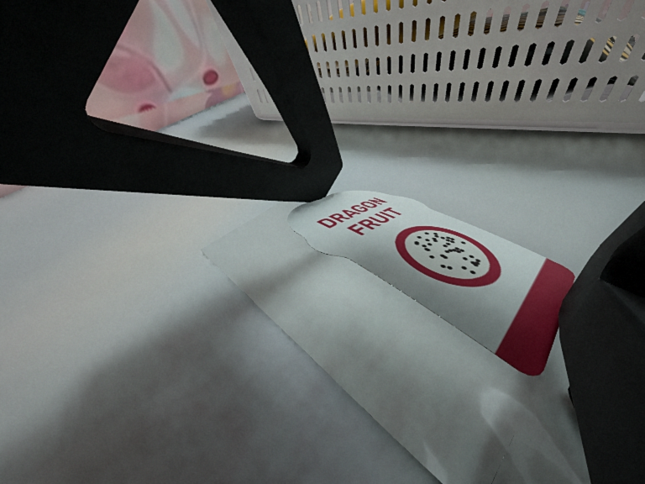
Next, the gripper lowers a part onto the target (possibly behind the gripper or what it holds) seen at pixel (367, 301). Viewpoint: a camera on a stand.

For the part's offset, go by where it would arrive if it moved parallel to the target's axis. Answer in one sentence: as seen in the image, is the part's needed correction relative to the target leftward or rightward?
Its needed correction is leftward.
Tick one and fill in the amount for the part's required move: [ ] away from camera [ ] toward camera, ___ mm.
Toward camera, 4.5 mm
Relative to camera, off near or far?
Far
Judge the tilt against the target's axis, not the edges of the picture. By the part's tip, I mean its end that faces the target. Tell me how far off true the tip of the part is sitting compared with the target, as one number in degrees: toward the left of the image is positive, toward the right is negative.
9°
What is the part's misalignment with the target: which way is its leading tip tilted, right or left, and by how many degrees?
Left, 9 degrees
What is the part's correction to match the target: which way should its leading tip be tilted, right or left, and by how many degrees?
Right, 9 degrees
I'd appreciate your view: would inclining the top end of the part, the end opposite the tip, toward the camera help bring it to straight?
Yes
